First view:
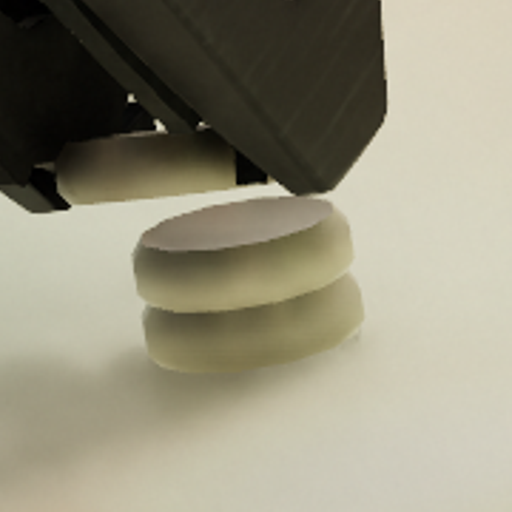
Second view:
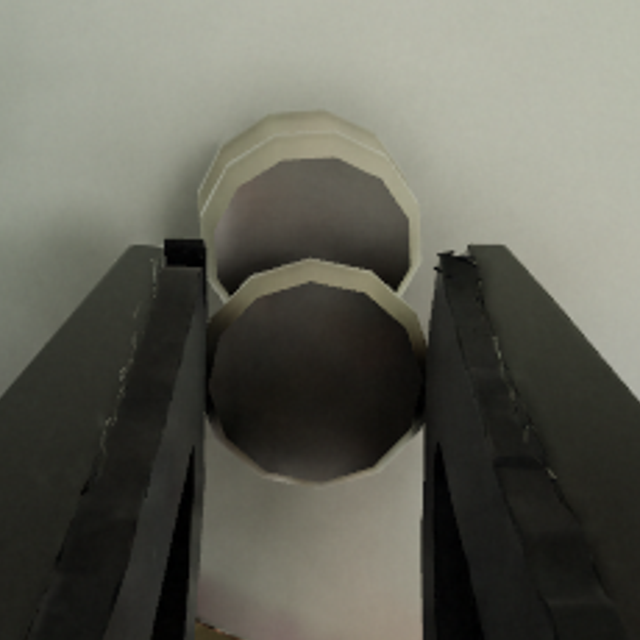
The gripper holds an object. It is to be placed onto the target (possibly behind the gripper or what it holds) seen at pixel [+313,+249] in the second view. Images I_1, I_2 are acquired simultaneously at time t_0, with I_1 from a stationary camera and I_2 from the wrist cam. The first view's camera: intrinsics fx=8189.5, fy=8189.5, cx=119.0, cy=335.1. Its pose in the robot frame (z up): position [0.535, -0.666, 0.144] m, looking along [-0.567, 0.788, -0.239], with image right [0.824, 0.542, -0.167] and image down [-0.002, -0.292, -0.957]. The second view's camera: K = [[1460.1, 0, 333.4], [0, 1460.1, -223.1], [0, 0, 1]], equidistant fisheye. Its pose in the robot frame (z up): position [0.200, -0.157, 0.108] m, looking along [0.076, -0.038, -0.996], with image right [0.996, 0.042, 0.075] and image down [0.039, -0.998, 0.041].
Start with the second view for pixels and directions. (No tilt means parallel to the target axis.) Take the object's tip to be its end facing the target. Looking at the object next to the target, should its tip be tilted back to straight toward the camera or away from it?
Its tip should be tilted back toward the camera.
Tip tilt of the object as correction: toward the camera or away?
As correction, the tip should be tilted 12° toward the camera.
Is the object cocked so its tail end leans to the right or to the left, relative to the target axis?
Left
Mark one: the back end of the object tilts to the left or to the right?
left
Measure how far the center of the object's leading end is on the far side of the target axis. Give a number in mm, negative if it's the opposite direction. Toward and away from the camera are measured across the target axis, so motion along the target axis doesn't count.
+7.3
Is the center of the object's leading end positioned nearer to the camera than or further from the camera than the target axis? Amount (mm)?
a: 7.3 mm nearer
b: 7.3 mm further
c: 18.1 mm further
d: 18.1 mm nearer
b
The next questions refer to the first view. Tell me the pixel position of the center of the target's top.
[237, 223]
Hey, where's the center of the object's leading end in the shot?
[173, 193]
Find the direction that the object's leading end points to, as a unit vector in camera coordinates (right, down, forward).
[0.11, 0.99, 0.04]
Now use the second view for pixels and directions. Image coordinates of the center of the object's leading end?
[315, 368]
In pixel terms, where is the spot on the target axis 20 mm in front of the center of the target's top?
[334, 368]
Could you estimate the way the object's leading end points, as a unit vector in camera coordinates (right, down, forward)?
[-0.02, 0.16, 0.99]
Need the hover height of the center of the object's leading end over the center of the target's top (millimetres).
4.4 mm
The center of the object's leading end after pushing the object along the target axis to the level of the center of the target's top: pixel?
[311, 342]
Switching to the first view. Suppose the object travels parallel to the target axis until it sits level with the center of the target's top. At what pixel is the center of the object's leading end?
[183, 252]
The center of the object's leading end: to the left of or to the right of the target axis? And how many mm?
Left, 4.1 mm
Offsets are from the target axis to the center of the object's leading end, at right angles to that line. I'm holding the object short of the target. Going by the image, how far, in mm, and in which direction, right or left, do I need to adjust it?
4.1 mm, right
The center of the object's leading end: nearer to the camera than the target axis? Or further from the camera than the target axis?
Nearer
